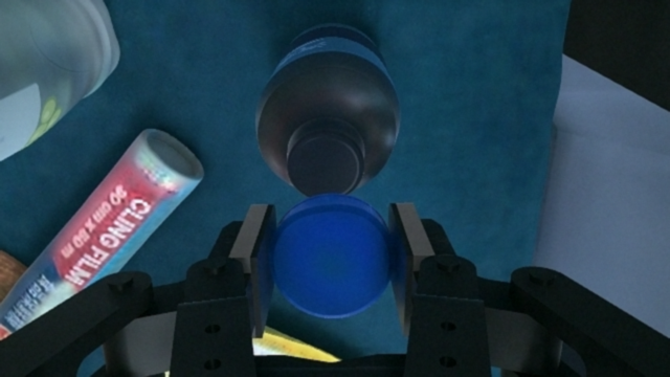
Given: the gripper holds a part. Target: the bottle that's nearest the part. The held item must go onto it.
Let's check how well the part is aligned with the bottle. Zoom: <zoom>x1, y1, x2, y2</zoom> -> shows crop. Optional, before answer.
<zoom>180, 40, 440, 300</zoom>
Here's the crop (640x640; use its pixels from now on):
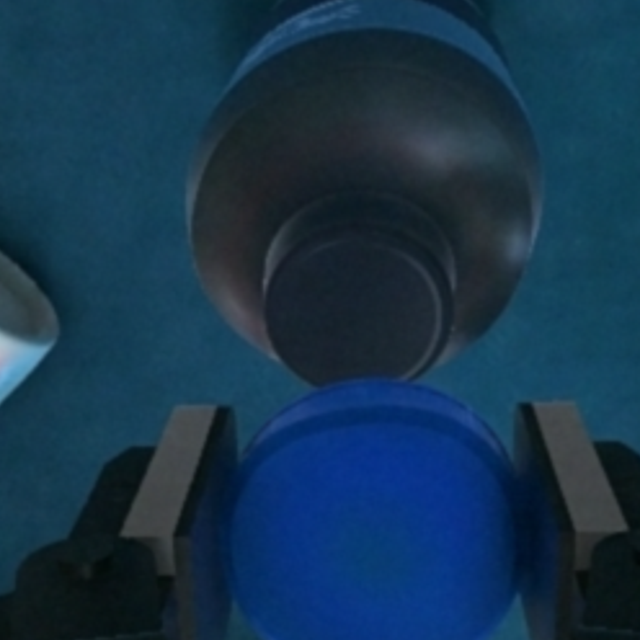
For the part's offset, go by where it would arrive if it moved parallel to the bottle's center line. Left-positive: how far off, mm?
-2 mm
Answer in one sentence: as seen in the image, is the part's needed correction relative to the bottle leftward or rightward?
Its needed correction is leftward.
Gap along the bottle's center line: 38 mm
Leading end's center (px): [375, 510]
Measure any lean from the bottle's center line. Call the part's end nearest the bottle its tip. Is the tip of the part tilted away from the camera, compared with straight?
Yes
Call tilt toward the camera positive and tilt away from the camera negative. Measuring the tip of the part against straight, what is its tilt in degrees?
-17°
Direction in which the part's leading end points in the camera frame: [-0.02, -0.16, 0.99]
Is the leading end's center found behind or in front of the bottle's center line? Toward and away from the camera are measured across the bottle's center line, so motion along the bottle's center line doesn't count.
Behind
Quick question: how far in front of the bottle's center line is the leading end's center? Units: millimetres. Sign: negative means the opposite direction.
-8
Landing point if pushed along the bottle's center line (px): [374, 368]
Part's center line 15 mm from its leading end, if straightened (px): [375, 585]
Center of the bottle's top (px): [359, 319]
